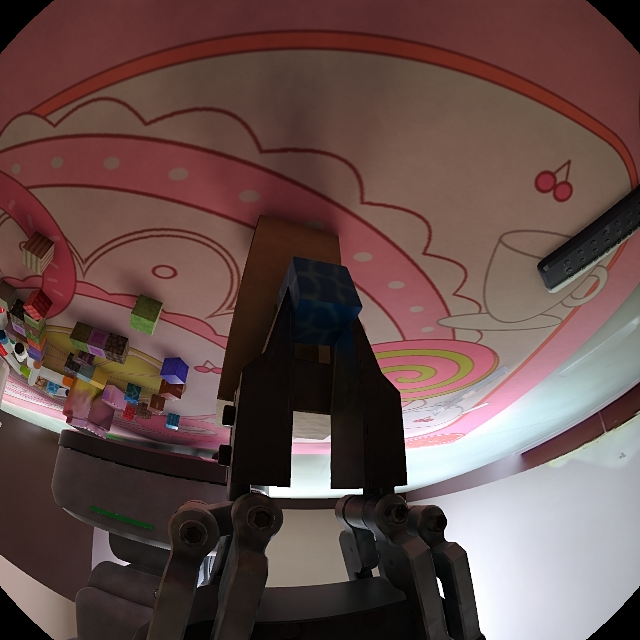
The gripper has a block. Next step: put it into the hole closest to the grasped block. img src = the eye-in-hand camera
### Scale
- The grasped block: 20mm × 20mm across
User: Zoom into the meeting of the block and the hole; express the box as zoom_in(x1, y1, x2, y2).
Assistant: zoom_in(240, 260, 390, 410)
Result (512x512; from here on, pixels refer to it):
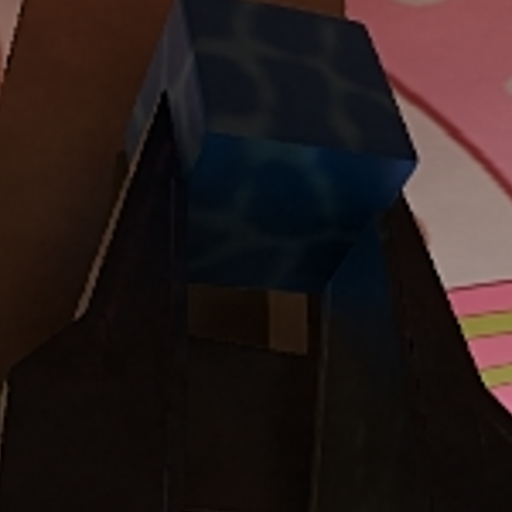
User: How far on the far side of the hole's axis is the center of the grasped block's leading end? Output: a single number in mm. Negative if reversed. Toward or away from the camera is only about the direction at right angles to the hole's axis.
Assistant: 0
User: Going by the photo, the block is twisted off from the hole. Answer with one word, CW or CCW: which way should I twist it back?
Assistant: CW
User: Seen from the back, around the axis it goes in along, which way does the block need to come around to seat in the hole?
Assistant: Clockwise
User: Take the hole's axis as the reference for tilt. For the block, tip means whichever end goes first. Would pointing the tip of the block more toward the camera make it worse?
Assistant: Yes
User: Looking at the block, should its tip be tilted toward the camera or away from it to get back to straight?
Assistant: away
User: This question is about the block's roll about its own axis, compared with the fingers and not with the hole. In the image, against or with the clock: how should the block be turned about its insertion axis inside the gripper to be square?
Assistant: with the clock
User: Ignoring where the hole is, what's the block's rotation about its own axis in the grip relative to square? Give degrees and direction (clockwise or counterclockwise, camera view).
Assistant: 8° counterclockwise
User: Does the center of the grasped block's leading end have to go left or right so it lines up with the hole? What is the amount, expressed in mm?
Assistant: 0 mm
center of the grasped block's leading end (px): [224, 213]
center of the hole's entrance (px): [208, 248]
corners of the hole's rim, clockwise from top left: [116, 149], [302, 189], [308, 355], [97, 318]
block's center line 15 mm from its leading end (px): [277, 108]
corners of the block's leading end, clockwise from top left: [121, 132], [293, 155], [333, 299], [140, 284]
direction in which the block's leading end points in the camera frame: [-0.36, 0.65, 0.67]
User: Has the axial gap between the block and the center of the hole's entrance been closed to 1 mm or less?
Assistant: no
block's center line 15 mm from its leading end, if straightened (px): [274, 117]
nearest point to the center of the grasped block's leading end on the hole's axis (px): [225, 215]
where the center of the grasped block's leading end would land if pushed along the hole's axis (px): [207, 246]
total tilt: 5°
